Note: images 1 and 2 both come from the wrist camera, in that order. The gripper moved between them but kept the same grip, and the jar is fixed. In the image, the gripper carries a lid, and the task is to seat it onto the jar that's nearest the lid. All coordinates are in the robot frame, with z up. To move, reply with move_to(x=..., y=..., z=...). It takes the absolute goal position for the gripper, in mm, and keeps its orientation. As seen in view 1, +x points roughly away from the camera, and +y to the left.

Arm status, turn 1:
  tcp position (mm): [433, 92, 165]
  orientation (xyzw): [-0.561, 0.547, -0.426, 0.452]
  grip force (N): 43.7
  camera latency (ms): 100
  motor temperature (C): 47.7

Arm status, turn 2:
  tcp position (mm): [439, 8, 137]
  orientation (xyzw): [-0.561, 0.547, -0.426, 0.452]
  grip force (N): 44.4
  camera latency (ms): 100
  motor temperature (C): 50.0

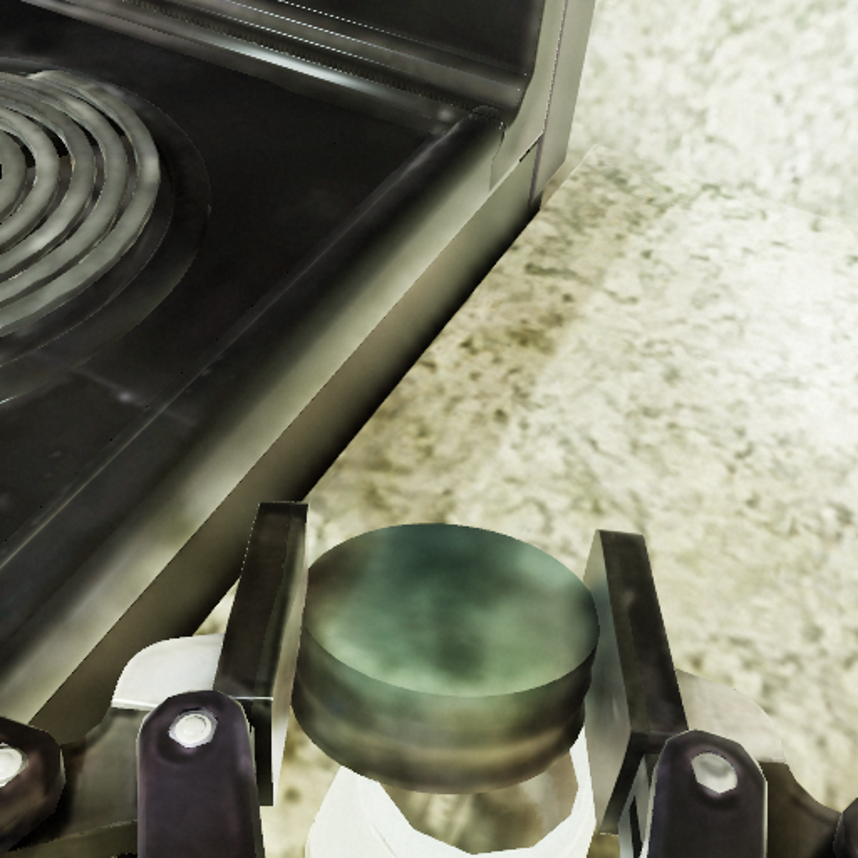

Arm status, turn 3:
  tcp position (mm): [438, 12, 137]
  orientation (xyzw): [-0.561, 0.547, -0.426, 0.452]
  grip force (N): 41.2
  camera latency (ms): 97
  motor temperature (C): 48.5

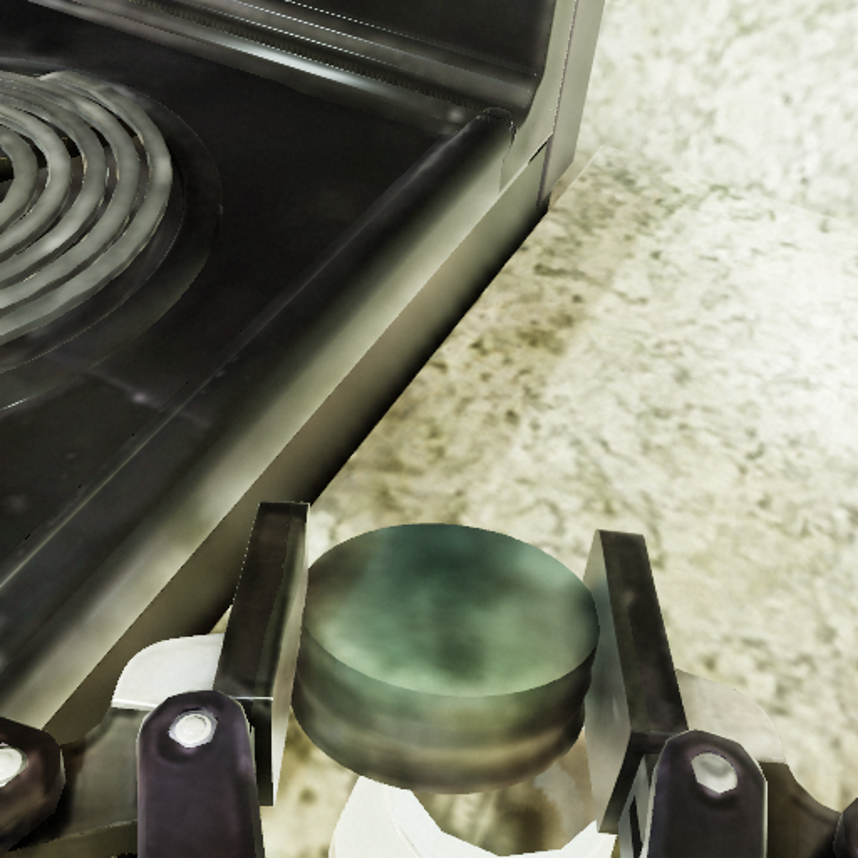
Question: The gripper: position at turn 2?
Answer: [439, 8, 137]
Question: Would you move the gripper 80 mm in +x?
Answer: move_to(x=518, y=12, z=137)
